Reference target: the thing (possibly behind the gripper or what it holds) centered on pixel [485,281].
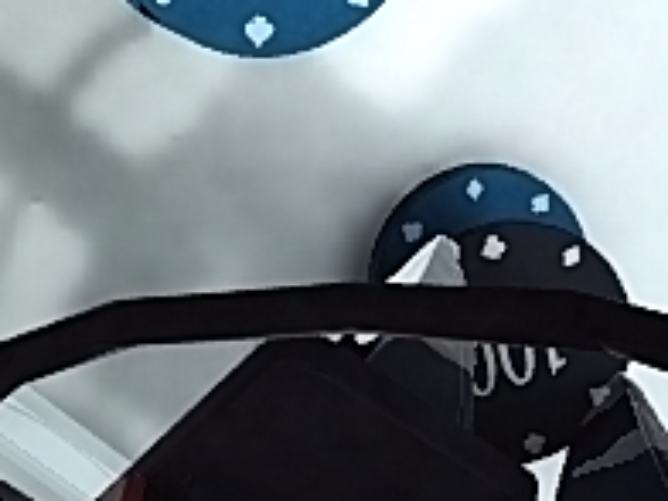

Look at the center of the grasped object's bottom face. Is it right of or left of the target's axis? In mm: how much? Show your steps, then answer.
Leading end at (508, 342), target at (485, 281)
Gap along the axis ≈ 23.0 mm
Pushed straight on, it lands at (456, 295)
Its miss has a component of 29.1 px left
Scale that way ≈ 5.68 px/mm
Offset = 29.1 / 5.68 = 5.1 mm
So: left, 5.1 mm
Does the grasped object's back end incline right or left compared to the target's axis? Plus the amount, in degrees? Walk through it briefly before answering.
Leading end at (508, 342)
10 mm back along its center line: (529, 363)
If it were straight, that would be at (534, 366)
The difference has a component of 4.5 px left
At about 6.49 px/mm, that's 4.5 / 6.49 = 0.7 mm
Its back end leans asin(0.7 / 10) = 4° that way, so its leading end points right
So: left, 4°
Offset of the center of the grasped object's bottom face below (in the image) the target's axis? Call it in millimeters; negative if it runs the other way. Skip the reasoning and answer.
1.8
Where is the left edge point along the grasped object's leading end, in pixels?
(383, 358)
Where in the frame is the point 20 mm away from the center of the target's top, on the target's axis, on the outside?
(531, 320)
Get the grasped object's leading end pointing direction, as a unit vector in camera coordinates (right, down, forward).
[-0.34, -0.16, 0.93]
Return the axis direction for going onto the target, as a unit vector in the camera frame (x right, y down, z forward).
[-0.41, -0.20, 0.89]
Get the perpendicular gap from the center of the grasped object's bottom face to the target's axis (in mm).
5.4 mm
